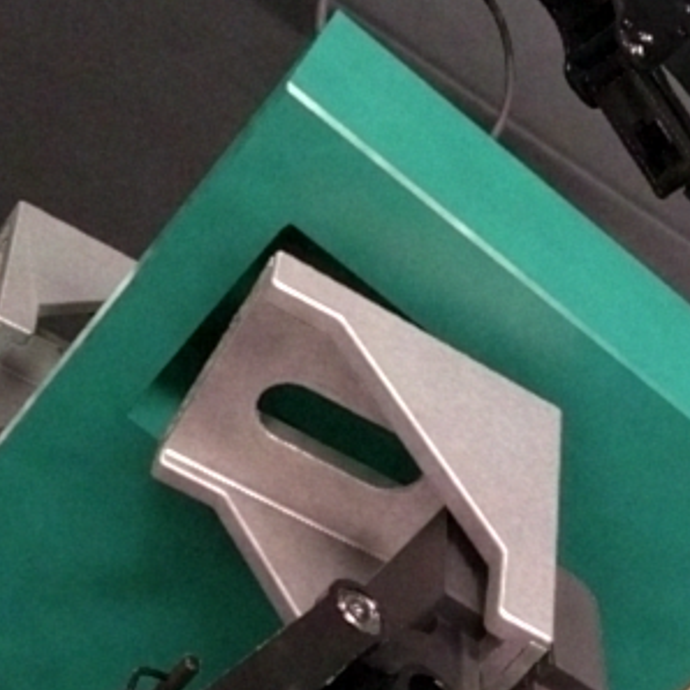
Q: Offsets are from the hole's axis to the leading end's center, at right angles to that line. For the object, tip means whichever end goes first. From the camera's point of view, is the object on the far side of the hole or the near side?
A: The near side
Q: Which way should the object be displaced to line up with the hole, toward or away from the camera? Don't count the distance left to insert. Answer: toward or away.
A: away
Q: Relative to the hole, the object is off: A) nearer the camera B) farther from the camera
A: A
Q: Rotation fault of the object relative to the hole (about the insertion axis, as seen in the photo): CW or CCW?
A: CCW
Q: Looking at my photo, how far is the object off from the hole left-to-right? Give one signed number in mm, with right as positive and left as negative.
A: +3 mm
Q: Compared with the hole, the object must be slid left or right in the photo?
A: Left
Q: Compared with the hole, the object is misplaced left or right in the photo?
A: Right
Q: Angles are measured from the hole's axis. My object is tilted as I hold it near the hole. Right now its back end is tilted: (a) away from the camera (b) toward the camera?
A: a
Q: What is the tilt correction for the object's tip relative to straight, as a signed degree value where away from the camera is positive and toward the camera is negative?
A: +9°
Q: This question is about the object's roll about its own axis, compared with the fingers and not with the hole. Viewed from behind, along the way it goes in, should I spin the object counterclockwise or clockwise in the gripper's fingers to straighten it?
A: clockwise
